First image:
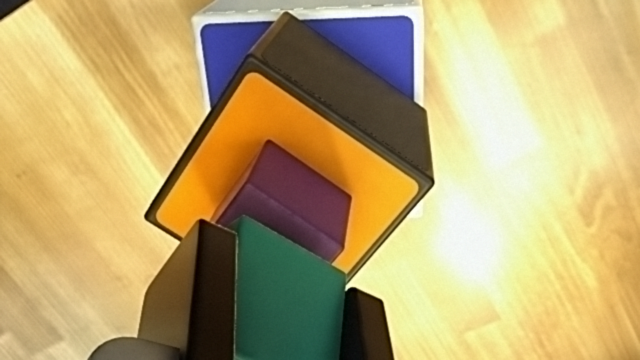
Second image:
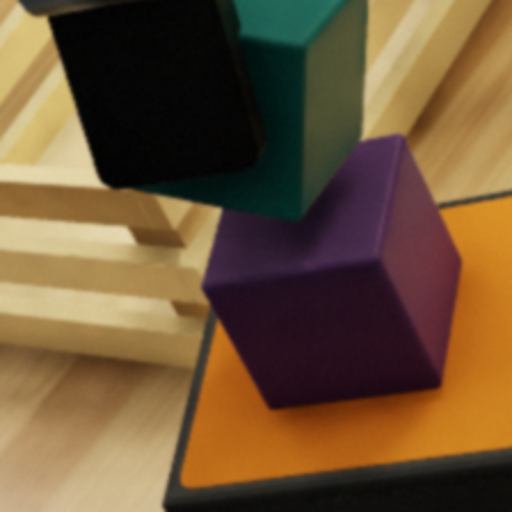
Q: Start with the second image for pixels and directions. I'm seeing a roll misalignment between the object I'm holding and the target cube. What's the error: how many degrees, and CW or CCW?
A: 8° CW
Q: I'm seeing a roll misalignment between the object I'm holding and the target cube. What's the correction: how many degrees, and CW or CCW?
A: 8° CCW
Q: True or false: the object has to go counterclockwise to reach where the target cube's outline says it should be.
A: True.
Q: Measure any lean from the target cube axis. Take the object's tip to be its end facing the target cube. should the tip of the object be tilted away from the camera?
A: yes
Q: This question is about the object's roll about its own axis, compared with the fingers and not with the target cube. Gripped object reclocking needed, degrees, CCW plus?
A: +7°
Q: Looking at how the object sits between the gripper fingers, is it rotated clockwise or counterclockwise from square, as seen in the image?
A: Clockwise
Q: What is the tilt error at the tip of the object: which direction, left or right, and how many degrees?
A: Left, 24°
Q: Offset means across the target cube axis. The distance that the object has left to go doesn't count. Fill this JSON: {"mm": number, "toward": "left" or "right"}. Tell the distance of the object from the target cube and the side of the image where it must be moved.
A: {"mm": 4.4, "toward": "right"}
